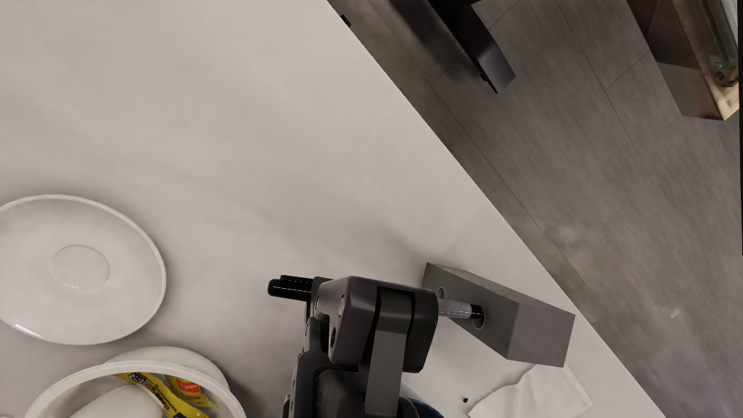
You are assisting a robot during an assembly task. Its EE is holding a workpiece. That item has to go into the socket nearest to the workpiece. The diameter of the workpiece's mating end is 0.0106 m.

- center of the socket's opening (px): (478, 318)
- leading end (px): (478, 312)
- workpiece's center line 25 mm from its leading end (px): (447, 308)
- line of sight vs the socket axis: 55°
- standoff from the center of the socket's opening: 1.4 mm
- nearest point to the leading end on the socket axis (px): (476, 318)
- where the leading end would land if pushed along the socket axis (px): (480, 312)
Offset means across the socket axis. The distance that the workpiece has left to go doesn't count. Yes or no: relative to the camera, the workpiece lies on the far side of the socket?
No
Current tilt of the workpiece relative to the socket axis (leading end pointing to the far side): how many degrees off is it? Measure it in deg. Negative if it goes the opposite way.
3
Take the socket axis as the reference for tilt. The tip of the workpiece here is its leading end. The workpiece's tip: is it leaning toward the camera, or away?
away
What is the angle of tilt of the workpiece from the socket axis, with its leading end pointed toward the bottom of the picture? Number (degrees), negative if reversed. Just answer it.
-3
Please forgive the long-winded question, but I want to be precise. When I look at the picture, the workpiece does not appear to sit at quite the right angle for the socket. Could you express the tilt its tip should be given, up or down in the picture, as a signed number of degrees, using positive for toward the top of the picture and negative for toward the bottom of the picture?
-3°
